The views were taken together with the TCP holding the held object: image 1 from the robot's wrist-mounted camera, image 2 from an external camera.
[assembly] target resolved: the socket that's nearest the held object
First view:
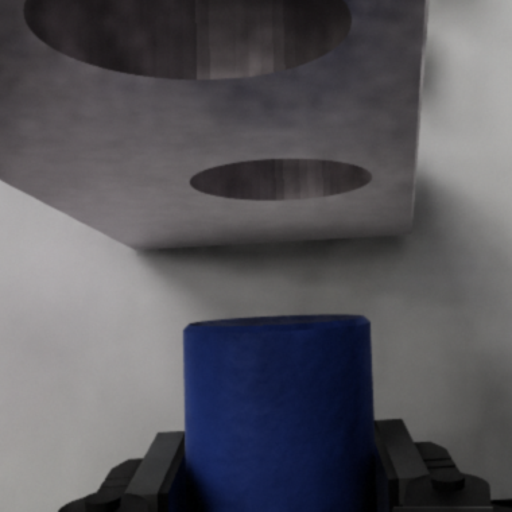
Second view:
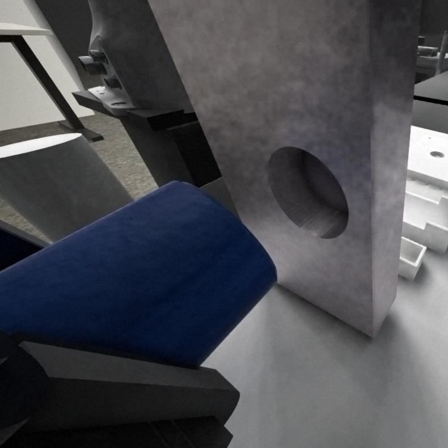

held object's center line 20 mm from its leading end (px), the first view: (280, 435)
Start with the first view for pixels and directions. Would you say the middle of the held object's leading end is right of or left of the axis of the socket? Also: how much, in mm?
1.5 mm left
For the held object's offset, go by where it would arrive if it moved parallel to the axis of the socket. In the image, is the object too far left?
Yes
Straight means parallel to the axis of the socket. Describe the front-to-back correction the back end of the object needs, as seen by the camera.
Leaning toward the camera
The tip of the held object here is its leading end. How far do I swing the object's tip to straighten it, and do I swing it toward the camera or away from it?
7°, away from the camera
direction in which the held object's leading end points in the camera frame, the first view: [-0.04, -1.00, 0.09]
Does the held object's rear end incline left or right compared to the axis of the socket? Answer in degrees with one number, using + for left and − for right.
0
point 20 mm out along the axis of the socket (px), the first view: (285, 289)
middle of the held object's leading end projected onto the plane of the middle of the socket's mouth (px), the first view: (273, 178)
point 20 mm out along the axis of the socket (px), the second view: (254, 232)
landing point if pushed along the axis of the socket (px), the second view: (301, 188)
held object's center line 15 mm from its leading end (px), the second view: (165, 285)
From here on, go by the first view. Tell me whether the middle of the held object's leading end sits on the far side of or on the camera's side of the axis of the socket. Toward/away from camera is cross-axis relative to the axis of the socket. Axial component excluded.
camera's side
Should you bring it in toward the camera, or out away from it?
Out away from it
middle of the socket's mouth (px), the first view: (281, 181)
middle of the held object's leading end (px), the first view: (277, 319)
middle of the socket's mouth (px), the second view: (305, 197)
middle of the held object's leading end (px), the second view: (228, 235)
